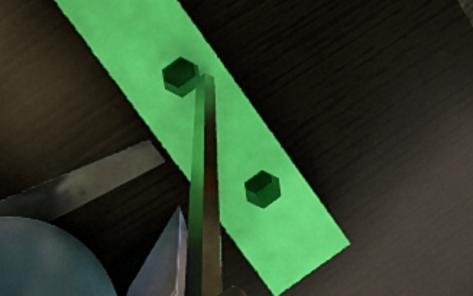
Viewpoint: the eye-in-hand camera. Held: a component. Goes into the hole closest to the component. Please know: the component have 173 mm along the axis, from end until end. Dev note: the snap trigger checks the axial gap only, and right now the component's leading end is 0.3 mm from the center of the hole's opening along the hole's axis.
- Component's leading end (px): (205, 82)
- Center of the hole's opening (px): (181, 77)
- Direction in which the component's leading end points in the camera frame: [-0.05, -0.18, 0.98]
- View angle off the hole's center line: 10°
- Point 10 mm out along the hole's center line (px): (184, 84)
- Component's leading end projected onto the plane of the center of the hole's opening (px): (205, 81)
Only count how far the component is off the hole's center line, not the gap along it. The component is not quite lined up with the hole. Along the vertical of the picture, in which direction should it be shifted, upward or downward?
Upward
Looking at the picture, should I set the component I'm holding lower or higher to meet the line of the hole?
higher
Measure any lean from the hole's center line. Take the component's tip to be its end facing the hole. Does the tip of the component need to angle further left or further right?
Further left
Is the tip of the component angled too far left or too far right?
Too far right
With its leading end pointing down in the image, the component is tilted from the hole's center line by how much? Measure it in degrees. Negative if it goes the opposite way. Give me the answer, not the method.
-1
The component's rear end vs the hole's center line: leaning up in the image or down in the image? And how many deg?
Down, 1°
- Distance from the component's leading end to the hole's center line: 5.6 mm
